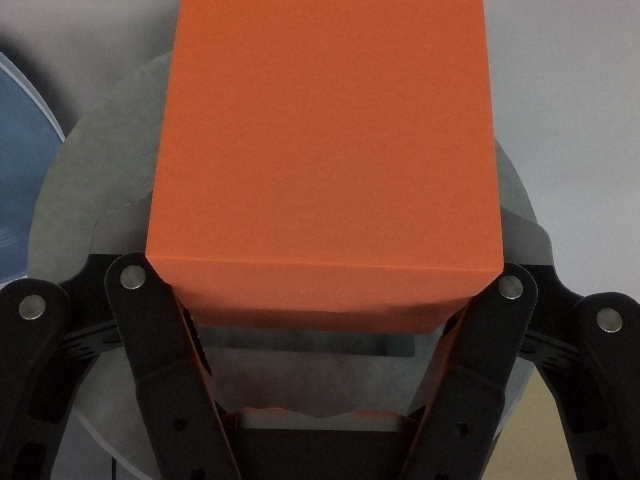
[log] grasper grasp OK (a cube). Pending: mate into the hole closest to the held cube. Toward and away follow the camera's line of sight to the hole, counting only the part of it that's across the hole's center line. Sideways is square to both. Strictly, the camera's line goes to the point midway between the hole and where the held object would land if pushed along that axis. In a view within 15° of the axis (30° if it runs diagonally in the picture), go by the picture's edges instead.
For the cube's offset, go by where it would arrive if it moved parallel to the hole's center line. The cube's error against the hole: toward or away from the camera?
Away

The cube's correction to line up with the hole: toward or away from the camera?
Toward

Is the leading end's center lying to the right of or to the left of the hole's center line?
right

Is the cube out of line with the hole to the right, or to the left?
right

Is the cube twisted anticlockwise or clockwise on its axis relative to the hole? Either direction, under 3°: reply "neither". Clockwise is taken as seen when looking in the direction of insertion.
neither

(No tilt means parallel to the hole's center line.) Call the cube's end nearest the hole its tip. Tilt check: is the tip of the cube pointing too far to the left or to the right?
right

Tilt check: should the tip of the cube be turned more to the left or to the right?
left
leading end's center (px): [319, 224]
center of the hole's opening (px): [306, 242]
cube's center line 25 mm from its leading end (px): [323, 185]
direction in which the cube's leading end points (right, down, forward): [-0.03, 0.35, 0.94]
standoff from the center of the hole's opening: 15.3 mm
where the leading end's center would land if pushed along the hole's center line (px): [310, 242]
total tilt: 8°
